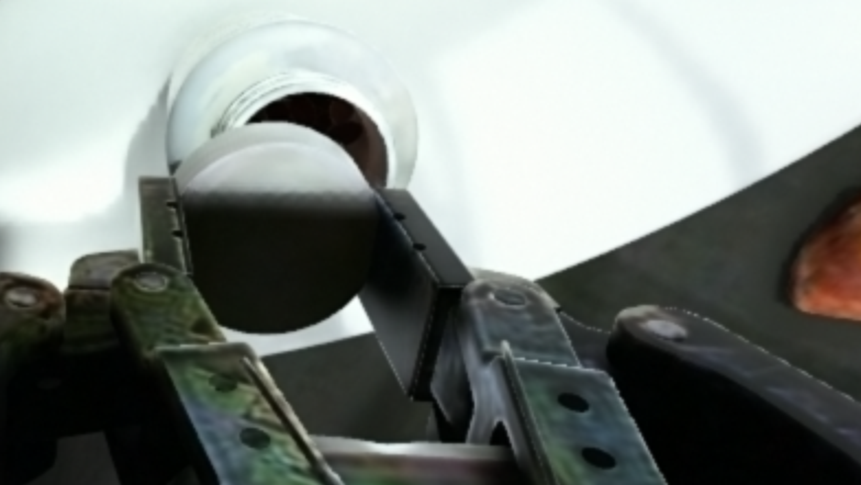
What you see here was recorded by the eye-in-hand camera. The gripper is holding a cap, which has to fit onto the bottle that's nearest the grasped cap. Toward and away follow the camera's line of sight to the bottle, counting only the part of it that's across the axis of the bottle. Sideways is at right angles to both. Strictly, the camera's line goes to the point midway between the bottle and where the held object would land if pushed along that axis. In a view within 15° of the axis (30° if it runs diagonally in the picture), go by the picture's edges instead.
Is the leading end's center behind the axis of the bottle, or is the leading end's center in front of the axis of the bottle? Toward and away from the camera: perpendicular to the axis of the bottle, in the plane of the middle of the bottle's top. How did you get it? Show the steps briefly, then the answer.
Leading end at (262, 218), bottle at (307, 169)
Gap along the axis ≈ 7.1 mm
Pushed straight on, it lands at (259, 209)
Its miss has a component of 14.0 px away from the viewer
Scale that way ≈ 4.85 px/mm
Offset = 14.0 / 4.85 = 2.9 mm
So: Behind
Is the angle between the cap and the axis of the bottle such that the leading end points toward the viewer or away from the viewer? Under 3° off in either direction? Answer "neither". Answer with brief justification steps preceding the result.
Leading end at (262, 218)
10 mm back along its center line: (272, 242)
If it were straight, that would be at (268, 233)
The difference has a component of 10.2 px away from the viewer
At about 5.27 px/mm, that's 10.2 / 5.27 = 1.9 mm
Its back end leans asin(1.9 / 10) = 11° that way, so its leading end points toward the viewer
So: Toward
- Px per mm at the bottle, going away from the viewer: 4.9
